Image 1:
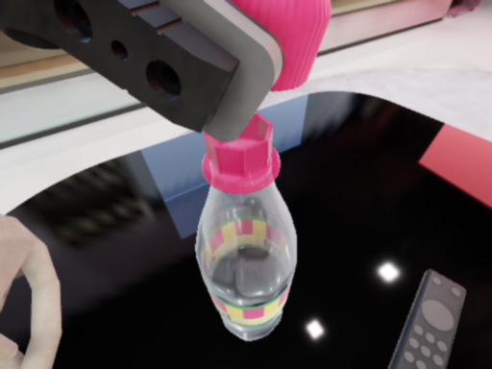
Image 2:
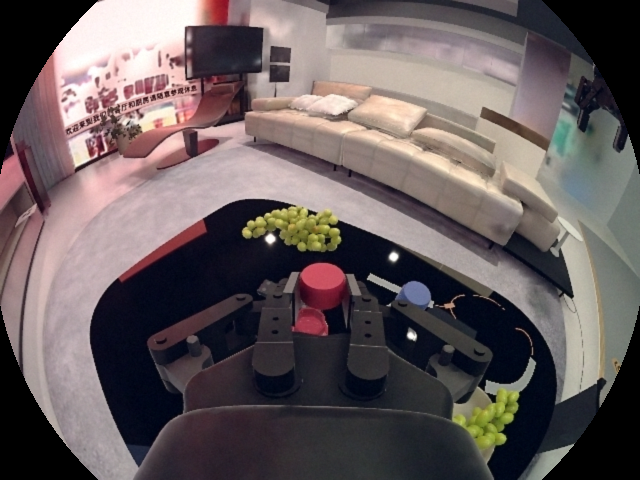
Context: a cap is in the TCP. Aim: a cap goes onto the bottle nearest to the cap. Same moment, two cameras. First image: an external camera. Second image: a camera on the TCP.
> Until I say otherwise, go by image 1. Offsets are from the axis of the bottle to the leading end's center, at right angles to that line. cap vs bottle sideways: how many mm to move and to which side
4 mm, left
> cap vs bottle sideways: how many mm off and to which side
4 mm, right
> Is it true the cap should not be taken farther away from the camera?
No
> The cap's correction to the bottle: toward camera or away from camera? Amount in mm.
Away from camera, 9 mm.
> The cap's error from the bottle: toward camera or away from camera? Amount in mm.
Toward camera, 9 mm.
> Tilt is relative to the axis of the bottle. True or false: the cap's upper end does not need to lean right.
true
